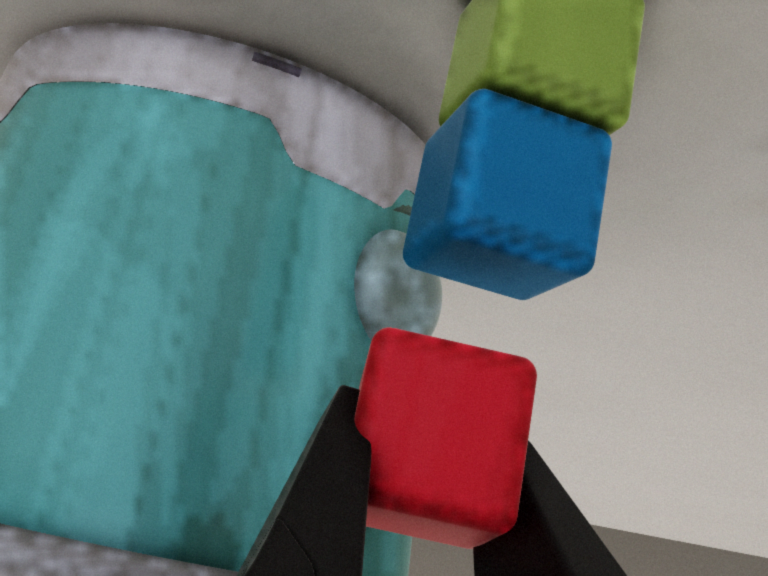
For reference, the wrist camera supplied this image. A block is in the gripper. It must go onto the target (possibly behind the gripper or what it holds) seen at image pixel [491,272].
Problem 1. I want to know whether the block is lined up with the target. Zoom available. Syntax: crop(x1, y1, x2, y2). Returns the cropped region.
crop(220, 50, 670, 500)
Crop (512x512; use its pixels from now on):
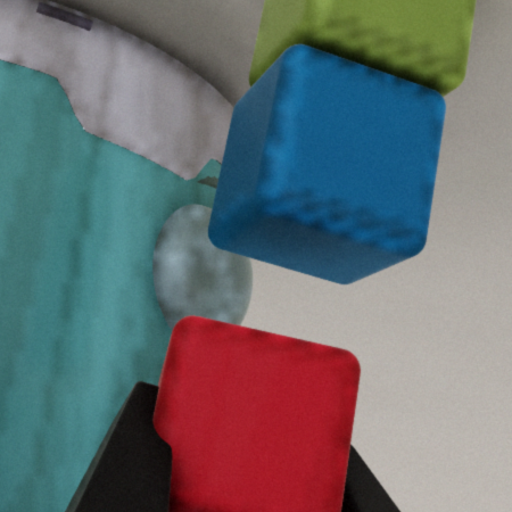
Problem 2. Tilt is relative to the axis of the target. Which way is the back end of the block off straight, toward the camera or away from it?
Toward the camera, by 7.1°.
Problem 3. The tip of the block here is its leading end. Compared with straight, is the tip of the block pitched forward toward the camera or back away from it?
The tip is pitched back away from the camera.
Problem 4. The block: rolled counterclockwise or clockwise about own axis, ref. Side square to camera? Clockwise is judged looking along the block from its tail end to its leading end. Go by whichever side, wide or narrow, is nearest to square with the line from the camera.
Clockwise
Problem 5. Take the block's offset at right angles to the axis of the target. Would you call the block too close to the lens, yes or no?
Yes
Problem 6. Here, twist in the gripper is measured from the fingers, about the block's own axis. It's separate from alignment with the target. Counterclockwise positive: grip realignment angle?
-13.8°
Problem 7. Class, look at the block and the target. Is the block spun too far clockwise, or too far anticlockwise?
anticlockwise
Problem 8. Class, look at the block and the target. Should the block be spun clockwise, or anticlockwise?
clockwise
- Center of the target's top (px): [308, 252]
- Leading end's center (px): [256, 356]
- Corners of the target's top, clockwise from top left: [204, 248], [260, 207], [425, 258], [348, 290]
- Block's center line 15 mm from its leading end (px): [237, 460]
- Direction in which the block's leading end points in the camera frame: [0.20, -0.90, 0.38]
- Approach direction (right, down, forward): [0.20, -0.94, 0.27]
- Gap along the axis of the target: 18.0 mm
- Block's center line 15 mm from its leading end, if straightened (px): [236, 462]
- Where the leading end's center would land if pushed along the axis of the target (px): [279, 237]
